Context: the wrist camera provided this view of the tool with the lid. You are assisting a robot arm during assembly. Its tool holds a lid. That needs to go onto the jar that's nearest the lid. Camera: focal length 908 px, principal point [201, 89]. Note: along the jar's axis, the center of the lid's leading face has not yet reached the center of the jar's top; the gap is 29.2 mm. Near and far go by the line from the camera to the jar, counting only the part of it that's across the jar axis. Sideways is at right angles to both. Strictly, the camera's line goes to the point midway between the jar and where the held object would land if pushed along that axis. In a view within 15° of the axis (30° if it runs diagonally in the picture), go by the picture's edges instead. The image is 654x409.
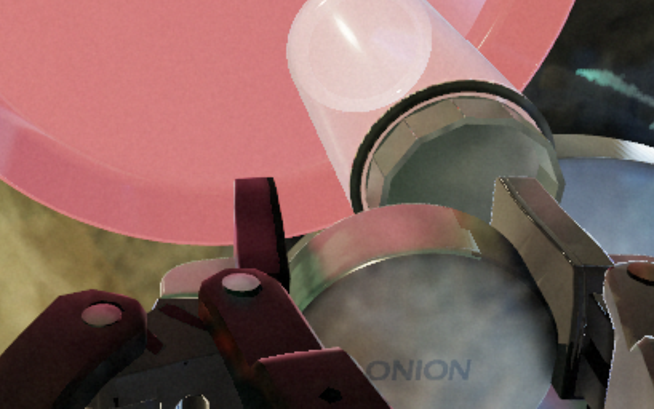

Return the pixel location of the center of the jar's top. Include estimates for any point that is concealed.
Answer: [470, 202]
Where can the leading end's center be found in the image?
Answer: [400, 315]
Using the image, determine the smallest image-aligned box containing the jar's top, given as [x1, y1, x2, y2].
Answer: [377, 117, 564, 282]
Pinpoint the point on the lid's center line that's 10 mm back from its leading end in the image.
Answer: [413, 356]
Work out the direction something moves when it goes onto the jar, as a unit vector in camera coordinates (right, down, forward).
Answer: [-0.09, -0.40, 0.91]
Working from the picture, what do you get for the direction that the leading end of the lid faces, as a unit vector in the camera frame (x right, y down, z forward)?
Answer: [-0.01, -0.41, 0.91]
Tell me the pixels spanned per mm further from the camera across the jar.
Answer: 4.2
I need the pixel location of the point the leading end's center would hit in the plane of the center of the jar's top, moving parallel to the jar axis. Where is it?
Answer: [356, 221]
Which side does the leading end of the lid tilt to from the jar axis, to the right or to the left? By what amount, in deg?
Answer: 5° right
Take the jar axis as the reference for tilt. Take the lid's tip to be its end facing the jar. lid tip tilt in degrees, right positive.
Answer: 5
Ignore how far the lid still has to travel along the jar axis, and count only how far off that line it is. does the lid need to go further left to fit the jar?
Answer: no
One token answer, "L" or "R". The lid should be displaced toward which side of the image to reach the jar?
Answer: R
